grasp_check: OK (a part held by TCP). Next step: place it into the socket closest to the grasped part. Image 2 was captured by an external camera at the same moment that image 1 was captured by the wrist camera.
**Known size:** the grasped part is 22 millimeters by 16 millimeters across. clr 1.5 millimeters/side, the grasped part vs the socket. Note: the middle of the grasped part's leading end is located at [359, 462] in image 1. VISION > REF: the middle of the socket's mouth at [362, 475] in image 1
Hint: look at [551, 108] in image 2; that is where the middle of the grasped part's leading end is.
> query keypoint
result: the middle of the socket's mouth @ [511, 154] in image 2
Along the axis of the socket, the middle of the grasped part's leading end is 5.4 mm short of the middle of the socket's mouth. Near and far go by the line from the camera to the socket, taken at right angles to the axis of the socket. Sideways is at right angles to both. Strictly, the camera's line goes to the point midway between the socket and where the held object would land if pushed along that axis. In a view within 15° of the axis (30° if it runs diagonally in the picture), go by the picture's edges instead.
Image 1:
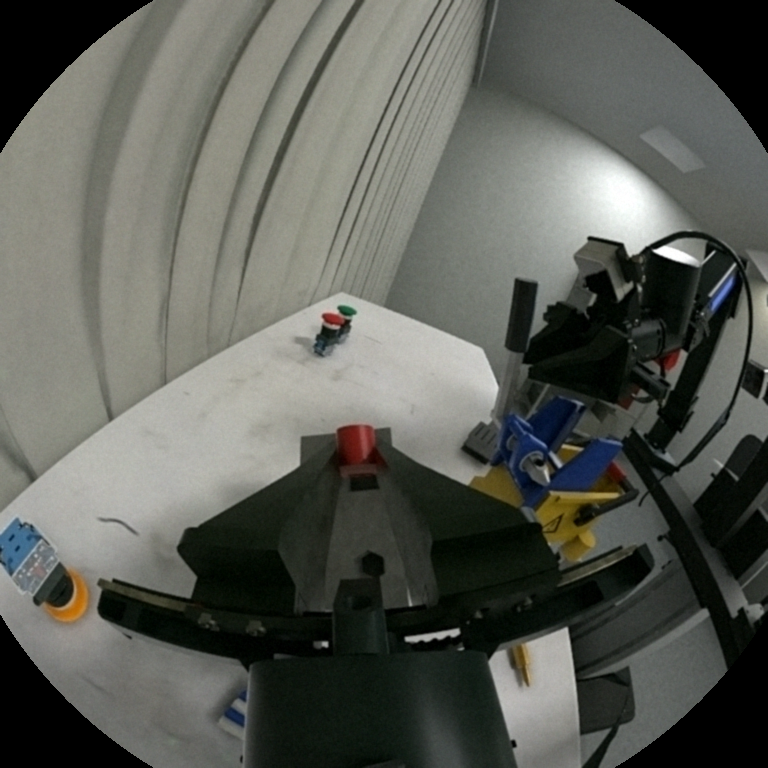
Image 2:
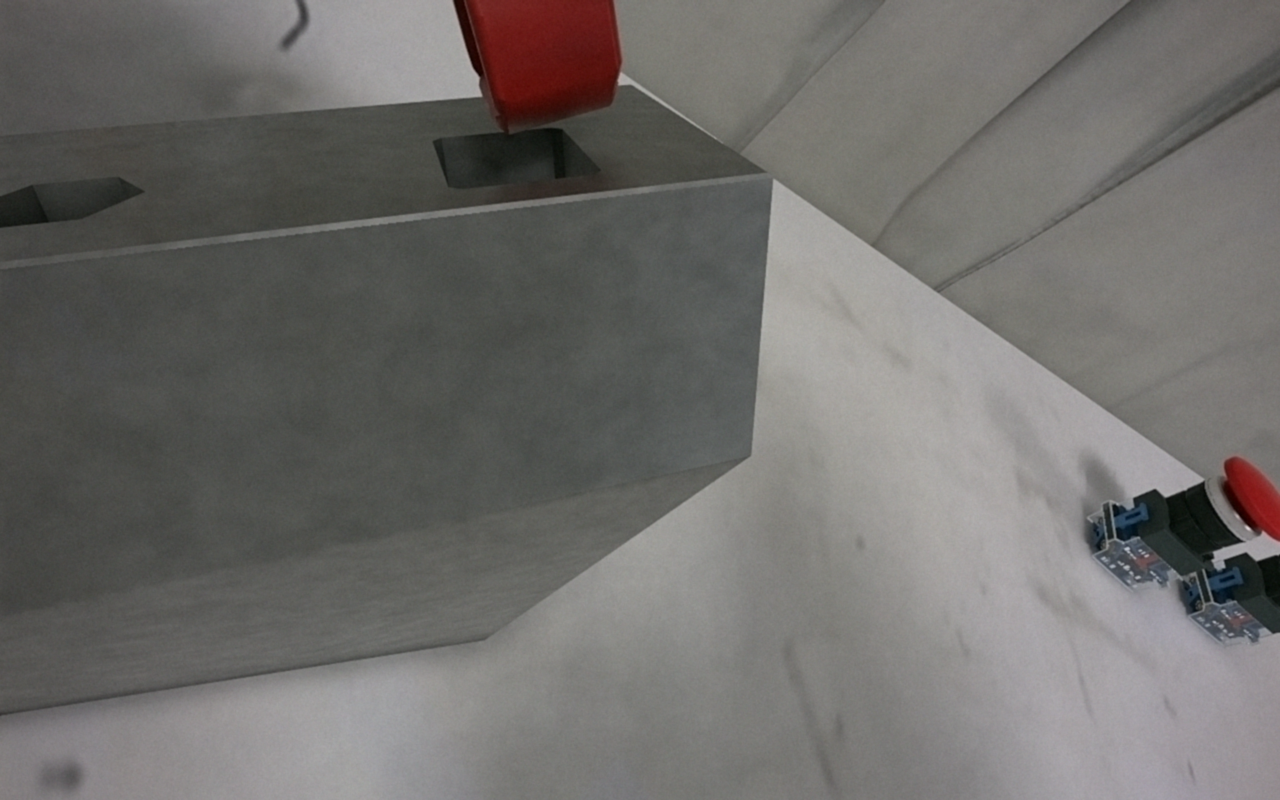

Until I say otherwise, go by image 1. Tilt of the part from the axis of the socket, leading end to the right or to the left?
left
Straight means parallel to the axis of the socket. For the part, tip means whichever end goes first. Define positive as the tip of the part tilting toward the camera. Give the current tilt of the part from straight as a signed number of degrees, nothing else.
-12
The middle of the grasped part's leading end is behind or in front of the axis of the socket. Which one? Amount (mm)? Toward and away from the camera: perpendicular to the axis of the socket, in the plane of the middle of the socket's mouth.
behind, 5.5 mm
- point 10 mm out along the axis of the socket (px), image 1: [359, 470]
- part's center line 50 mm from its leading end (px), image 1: [356, 447]
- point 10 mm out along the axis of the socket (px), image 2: [502, 74]
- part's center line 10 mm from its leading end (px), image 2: [533, 28]
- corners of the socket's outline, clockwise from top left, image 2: [431, 138], [560, 126], [604, 173], [449, 190]
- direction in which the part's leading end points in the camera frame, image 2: [0.14, 0.72, 0.67]
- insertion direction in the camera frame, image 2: [0.02, 0.84, 0.55]
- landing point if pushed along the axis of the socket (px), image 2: [555, 150]
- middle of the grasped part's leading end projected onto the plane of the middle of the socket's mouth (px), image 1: [361, 465]
